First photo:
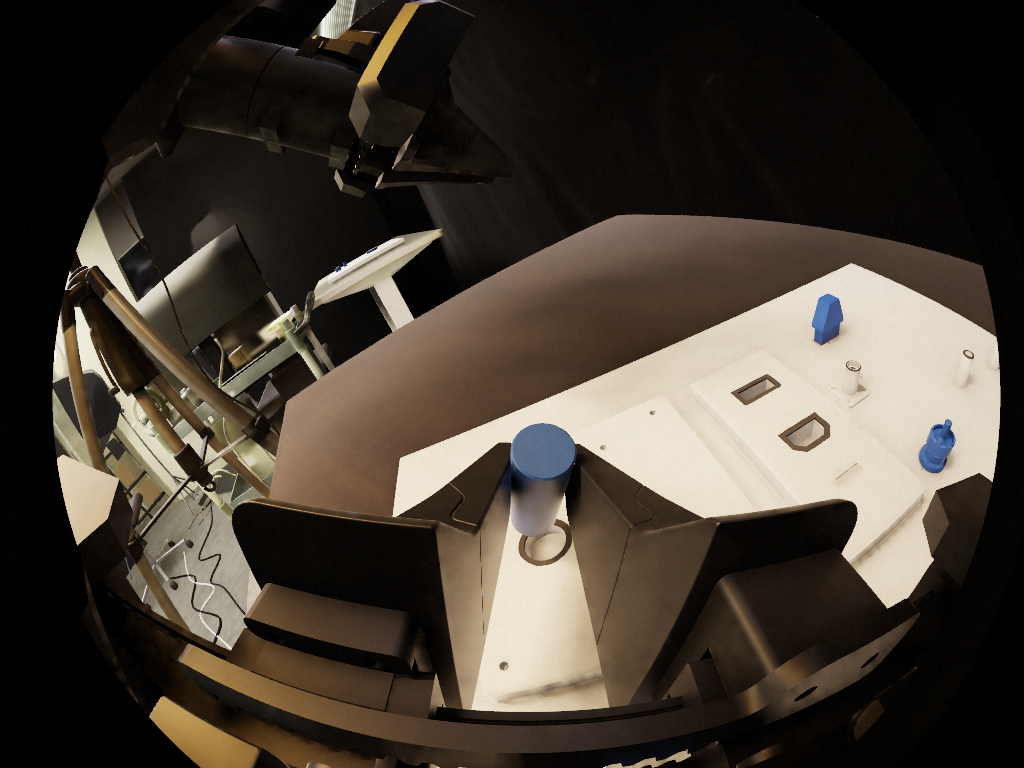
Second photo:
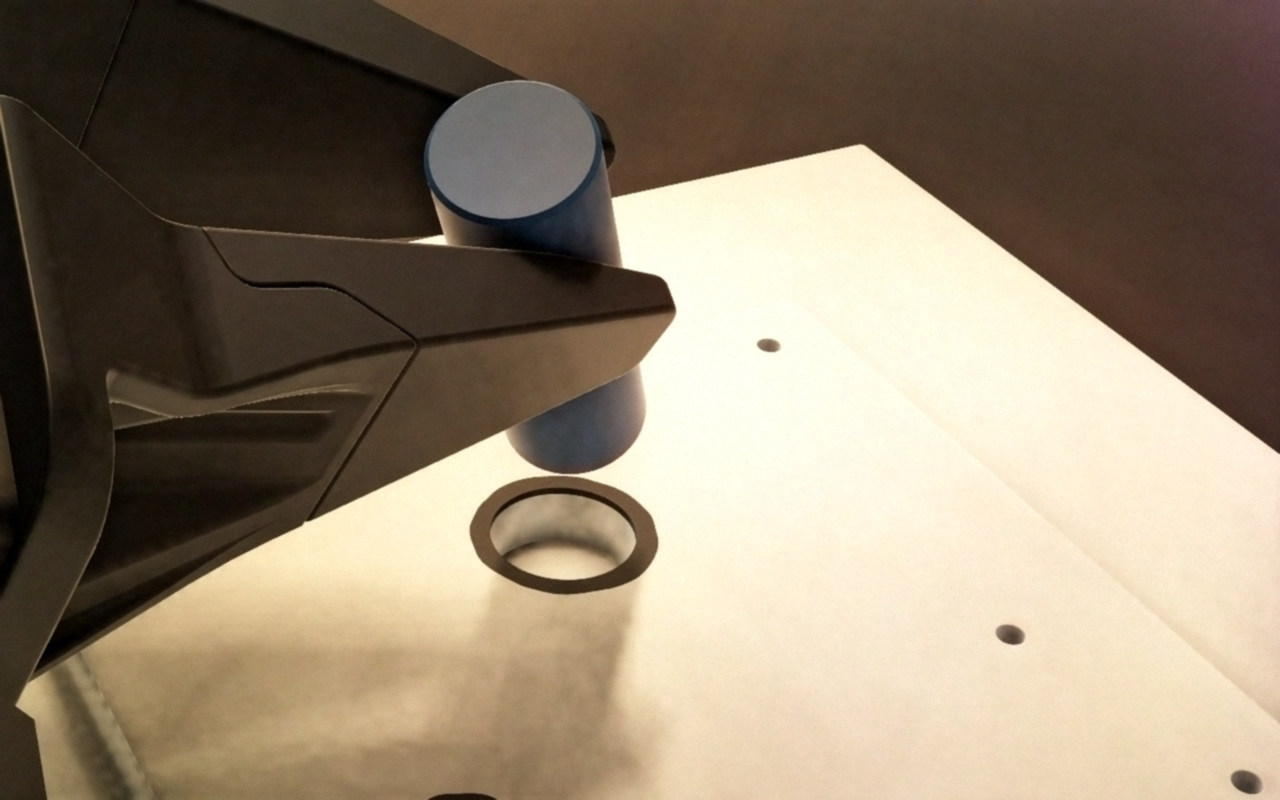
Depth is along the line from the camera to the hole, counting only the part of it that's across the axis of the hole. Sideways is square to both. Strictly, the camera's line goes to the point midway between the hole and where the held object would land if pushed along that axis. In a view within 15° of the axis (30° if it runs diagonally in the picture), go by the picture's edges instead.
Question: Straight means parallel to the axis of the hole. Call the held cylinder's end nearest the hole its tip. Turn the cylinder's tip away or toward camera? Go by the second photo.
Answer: toward

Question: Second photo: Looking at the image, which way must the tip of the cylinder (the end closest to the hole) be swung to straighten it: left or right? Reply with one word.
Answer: left

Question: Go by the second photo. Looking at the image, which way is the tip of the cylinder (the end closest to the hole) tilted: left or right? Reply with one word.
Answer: right

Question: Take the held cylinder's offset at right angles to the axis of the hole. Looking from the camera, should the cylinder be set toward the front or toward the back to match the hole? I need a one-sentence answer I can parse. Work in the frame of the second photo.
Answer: It should be set toward the back.

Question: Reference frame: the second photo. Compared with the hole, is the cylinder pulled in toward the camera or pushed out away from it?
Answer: Pulled in

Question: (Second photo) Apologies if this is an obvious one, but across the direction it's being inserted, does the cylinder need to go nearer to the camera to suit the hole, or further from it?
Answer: further
